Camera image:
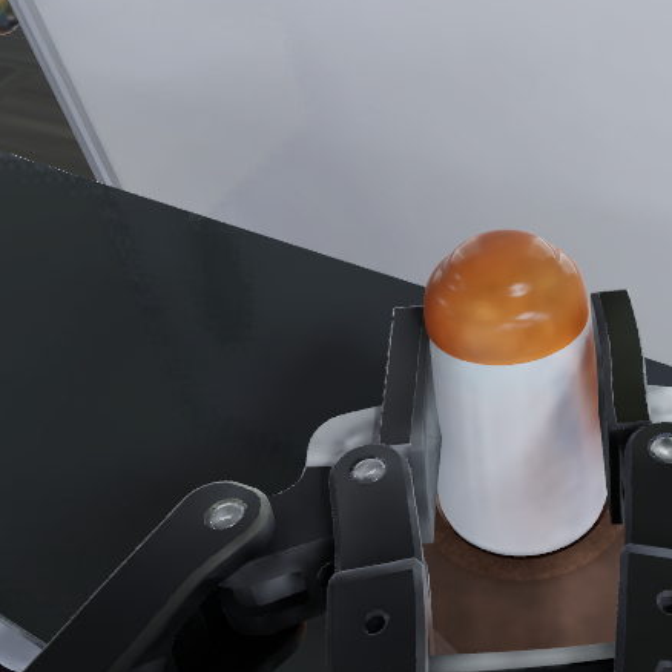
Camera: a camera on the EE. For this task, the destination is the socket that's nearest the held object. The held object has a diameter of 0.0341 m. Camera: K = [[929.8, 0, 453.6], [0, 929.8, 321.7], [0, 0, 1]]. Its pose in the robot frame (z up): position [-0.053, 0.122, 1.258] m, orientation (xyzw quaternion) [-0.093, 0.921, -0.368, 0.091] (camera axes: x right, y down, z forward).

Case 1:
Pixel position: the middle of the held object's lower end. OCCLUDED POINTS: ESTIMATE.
[523, 498]
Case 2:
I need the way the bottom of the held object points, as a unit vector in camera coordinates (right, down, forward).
[0.11, 0.80, 0.58]
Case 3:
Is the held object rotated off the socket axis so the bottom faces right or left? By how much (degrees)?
0°
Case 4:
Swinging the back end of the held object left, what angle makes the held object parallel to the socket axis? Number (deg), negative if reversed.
0
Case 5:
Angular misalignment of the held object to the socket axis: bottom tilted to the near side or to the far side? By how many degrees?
near side, 10°
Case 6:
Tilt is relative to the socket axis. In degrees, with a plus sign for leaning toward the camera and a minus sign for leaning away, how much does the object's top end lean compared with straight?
-10°
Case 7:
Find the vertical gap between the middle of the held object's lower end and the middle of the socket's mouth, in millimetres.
4.1 mm
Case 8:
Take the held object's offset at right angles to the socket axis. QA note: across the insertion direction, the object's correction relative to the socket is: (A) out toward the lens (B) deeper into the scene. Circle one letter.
B
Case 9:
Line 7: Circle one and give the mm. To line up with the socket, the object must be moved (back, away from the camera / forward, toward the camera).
Back, away from the camera, 7.4 mm
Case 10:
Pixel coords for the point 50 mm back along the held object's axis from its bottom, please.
[504, 298]
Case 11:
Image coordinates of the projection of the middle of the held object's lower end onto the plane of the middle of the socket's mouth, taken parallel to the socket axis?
[524, 509]
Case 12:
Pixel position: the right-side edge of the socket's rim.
[612, 472]
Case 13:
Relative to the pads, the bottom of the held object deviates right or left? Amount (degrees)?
0°
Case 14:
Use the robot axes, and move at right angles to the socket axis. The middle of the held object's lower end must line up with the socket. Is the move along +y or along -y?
-y
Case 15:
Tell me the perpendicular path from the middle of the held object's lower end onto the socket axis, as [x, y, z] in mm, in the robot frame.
[1.8, -7.2, 0.0]
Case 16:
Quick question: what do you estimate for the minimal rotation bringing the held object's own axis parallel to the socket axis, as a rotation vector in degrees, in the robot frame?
[-9, -3, 0]
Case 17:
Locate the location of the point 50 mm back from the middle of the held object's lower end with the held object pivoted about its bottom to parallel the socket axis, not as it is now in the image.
[509, 330]
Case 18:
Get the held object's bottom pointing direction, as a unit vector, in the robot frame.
[-0.05, 0.16, -0.99]
